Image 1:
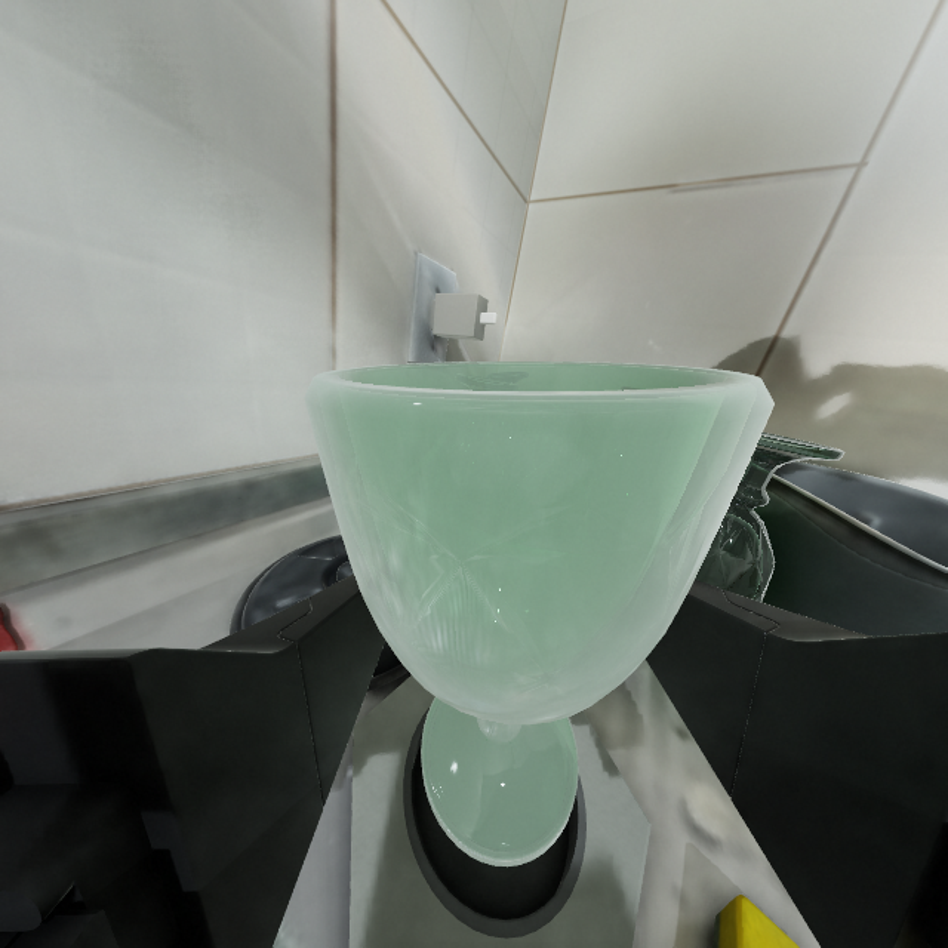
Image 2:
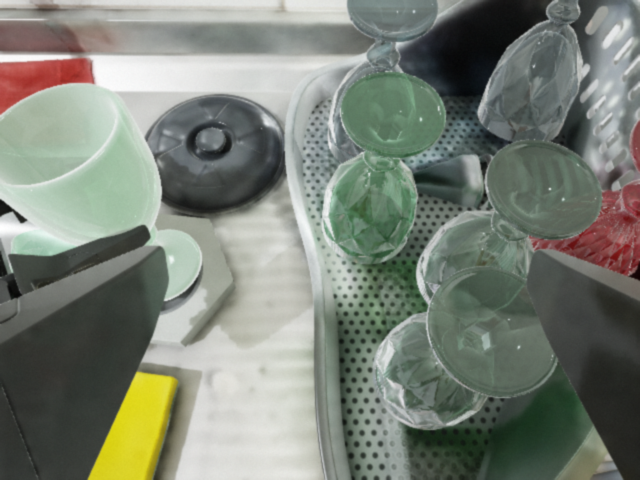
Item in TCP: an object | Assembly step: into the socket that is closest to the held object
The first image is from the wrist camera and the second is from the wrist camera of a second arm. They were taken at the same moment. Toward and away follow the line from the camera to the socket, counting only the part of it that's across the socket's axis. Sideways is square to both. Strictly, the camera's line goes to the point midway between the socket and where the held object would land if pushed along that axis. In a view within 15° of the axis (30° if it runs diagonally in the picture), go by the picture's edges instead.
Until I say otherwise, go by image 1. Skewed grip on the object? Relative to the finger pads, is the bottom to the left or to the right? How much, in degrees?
0°
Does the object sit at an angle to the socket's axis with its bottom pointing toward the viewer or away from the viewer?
Away
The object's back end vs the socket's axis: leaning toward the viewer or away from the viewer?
Toward
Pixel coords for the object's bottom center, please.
[498, 742]
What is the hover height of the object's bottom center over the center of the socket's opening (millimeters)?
6.6 mm
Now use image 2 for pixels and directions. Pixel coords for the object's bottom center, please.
[163, 266]
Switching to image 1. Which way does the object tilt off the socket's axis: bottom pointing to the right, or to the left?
Right
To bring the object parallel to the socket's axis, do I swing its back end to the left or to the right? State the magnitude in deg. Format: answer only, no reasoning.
Right, 8°
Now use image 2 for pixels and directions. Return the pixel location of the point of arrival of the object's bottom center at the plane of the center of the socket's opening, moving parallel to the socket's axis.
[165, 269]
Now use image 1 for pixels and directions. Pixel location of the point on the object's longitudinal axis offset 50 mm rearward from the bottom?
[501, 668]
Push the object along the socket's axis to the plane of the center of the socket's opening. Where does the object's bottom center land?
[495, 751]
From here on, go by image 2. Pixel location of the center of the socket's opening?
[157, 272]
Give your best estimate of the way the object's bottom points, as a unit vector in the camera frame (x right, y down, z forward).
[0.11, 0.52, 0.84]
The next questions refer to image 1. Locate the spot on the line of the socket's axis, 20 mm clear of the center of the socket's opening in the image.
[504, 743]
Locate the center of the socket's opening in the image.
[494, 771]
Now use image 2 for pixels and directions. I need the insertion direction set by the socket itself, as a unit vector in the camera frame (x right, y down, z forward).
[-0.02, 0.42, 0.91]
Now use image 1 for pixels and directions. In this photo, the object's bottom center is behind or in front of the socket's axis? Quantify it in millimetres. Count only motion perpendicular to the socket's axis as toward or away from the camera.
Behind, 6.4 mm
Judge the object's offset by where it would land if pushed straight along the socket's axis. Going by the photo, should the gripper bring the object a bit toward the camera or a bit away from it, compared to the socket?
A bit toward the camera, 6.4 mm.
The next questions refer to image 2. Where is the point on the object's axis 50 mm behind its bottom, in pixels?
[135, 233]
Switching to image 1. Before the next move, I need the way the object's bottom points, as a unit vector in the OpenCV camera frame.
[0.01, 0.92, 0.40]
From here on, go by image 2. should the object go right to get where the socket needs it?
no
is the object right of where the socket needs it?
yes
